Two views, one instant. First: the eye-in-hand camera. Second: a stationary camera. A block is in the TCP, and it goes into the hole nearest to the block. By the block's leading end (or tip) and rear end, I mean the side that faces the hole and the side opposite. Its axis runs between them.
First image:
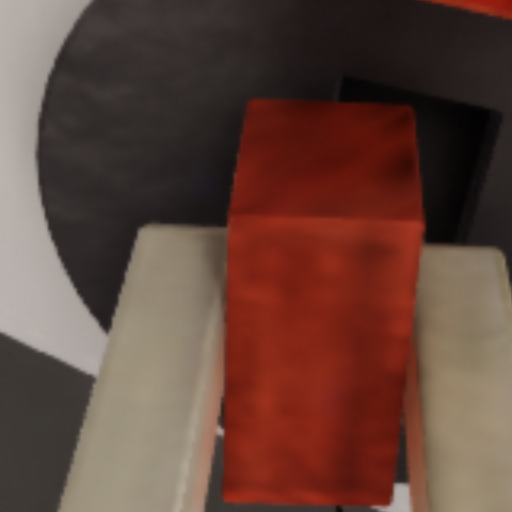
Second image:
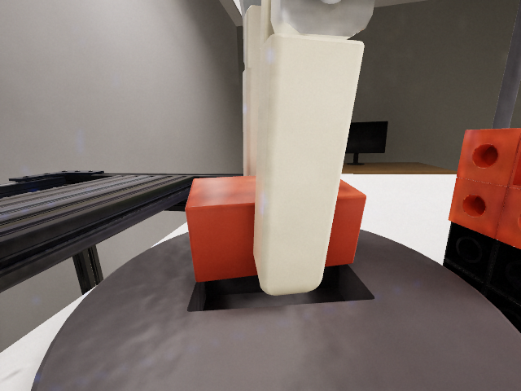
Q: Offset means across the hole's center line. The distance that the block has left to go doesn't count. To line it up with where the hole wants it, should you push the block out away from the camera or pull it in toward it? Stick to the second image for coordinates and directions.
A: Pull in
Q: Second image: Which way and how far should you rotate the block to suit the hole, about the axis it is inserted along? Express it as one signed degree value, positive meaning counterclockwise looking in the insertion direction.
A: -6°
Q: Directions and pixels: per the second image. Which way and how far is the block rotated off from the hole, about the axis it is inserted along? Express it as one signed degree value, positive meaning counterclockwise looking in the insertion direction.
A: +6°
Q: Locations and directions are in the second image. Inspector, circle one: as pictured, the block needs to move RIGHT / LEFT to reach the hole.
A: Right
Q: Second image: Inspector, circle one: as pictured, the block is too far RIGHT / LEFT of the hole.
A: Left
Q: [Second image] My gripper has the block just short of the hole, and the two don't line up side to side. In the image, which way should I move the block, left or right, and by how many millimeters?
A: Right, 2.3 mm
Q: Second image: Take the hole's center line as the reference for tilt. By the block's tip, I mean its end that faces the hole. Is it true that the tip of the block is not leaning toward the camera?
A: Yes
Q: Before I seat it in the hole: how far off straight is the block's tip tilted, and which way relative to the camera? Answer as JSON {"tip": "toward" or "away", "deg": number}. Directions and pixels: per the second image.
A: {"tip": "away", "deg": 9}
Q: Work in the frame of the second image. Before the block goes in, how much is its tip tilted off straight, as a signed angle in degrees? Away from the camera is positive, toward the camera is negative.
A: +9°
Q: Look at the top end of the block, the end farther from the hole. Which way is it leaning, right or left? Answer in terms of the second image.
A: Right
